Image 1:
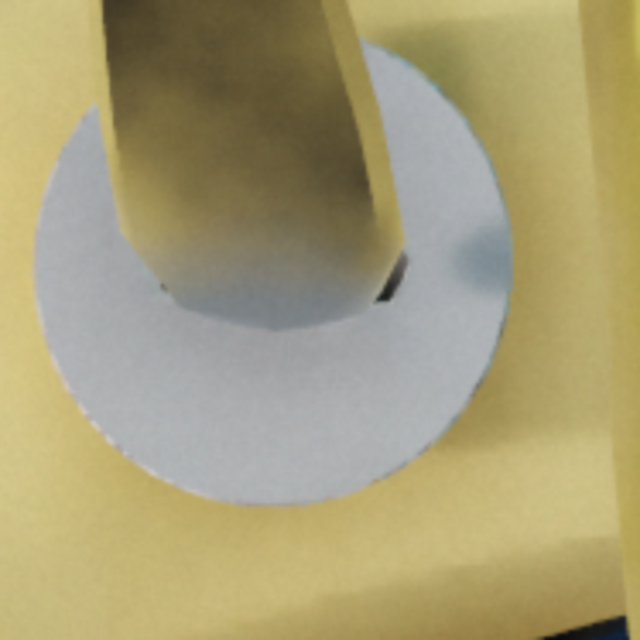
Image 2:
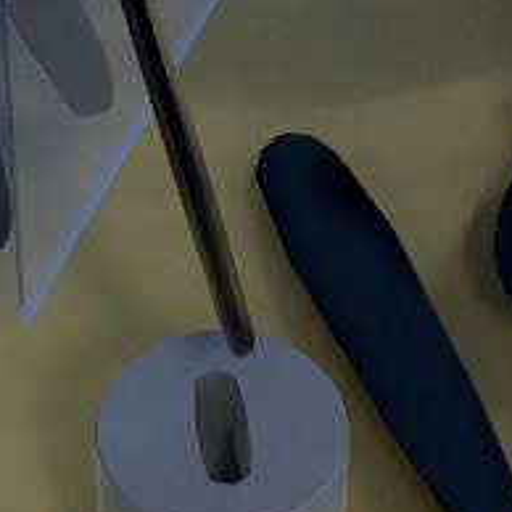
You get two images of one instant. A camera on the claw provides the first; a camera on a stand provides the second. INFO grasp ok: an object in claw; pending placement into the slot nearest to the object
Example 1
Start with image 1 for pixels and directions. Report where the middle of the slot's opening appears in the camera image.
[272, 261]

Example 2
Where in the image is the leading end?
[273, 305]

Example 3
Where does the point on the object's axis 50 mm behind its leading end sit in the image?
[264, 104]

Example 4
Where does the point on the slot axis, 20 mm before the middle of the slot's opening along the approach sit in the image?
[263, 267]

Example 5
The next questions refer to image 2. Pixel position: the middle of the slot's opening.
[222, 426]

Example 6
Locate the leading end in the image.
[241, 340]

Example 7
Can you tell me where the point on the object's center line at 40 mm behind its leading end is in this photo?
[165, 88]

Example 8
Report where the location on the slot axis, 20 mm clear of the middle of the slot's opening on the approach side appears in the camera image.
[222, 307]

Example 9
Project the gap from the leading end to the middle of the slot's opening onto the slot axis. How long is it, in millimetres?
13.9 mm

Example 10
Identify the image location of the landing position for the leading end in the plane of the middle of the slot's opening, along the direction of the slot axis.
[241, 421]

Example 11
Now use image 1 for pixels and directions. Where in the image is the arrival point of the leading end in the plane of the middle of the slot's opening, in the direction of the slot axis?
[279, 299]

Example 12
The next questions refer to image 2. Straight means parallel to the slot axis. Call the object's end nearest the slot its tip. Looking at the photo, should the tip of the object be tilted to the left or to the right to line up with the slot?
To the left.

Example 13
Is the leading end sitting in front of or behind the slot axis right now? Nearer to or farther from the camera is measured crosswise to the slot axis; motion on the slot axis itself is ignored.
Behind

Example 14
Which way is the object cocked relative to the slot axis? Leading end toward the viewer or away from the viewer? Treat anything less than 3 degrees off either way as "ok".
ok

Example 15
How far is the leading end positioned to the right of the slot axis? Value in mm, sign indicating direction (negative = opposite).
+2.0

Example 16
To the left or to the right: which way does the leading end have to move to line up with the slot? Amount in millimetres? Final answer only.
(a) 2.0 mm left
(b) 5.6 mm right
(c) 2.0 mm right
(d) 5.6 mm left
a

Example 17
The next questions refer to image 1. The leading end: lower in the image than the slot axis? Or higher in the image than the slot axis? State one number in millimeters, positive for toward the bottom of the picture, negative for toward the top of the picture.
+2.1

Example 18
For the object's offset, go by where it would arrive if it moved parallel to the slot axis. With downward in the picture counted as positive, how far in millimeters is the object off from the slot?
+2.1 mm
